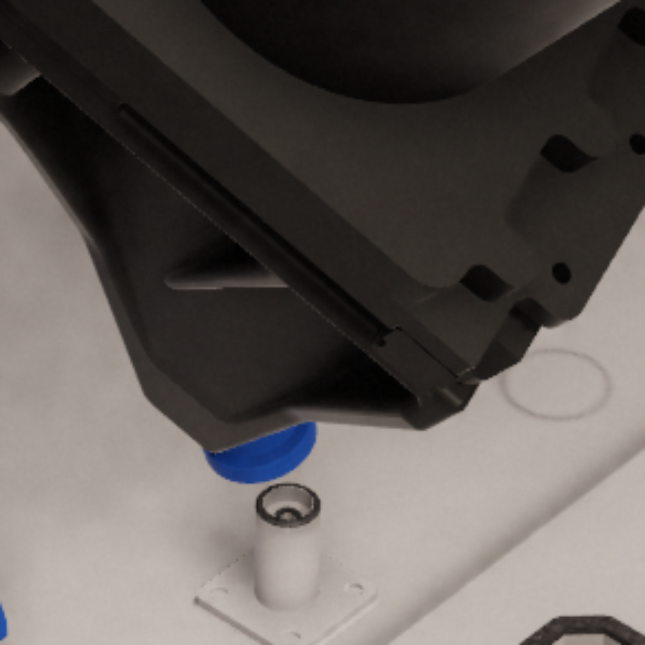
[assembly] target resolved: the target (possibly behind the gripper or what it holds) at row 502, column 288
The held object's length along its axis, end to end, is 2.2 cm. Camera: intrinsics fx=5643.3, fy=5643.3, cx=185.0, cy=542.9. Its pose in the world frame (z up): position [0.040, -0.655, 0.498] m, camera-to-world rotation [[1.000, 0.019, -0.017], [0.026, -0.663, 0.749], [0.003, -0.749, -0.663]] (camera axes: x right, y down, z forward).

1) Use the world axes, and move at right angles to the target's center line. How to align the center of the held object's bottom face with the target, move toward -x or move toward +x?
+x

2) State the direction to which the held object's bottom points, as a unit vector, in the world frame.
[0.23, 0.13, -0.96]

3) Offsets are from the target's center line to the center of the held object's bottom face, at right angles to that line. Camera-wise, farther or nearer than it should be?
Nearer

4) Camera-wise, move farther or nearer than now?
Farther

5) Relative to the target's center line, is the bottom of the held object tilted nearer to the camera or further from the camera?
Further

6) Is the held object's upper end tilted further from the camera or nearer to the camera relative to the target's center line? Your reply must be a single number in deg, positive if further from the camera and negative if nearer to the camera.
-8

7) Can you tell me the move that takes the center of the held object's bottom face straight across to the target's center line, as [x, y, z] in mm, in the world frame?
[3.5, 4.0, 0.0]
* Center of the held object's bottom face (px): (261, 442)
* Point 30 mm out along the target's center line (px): (291, 320)
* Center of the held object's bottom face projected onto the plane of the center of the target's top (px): (260, 522)
